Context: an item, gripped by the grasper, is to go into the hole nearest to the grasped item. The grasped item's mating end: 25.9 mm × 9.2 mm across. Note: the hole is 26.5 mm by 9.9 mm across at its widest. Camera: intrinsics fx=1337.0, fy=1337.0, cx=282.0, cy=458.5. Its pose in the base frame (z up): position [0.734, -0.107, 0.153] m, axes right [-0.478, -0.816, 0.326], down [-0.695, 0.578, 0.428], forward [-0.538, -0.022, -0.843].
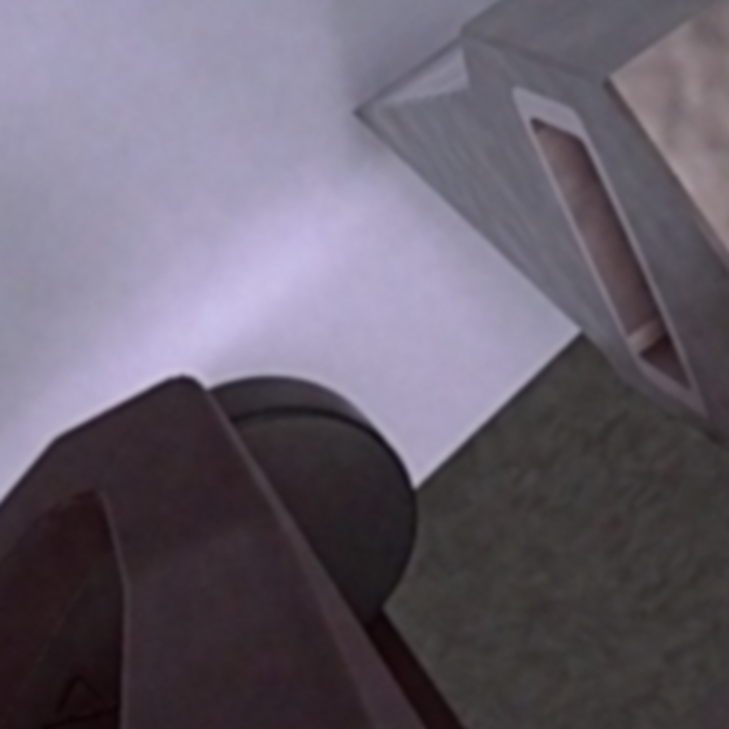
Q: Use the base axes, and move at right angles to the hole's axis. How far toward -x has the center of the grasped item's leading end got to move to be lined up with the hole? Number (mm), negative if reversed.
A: -4
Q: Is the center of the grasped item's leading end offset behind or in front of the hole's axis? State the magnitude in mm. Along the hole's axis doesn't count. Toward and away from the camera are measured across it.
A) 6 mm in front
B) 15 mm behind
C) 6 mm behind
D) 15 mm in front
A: C
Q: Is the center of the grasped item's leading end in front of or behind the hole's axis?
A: behind
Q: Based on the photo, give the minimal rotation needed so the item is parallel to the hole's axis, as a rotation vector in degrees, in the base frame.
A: [2, 0, -2]
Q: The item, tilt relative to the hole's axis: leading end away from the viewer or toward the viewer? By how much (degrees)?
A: toward, 2.9°
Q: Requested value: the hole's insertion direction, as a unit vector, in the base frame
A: [0.00, -1.00, 0.00]
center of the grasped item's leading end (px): (384, 437)
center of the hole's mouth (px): (613, 258)
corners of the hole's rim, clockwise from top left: (523, 112), (586, 139), (698, 396), (635, 355)
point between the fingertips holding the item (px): (229, 530)
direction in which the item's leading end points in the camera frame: [0.81, -0.59, -0.03]
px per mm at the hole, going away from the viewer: 3.7
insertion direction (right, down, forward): [0.82, -0.58, 0.02]
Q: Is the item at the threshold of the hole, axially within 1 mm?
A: no
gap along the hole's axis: 24 mm
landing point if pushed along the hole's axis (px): (605, 280)
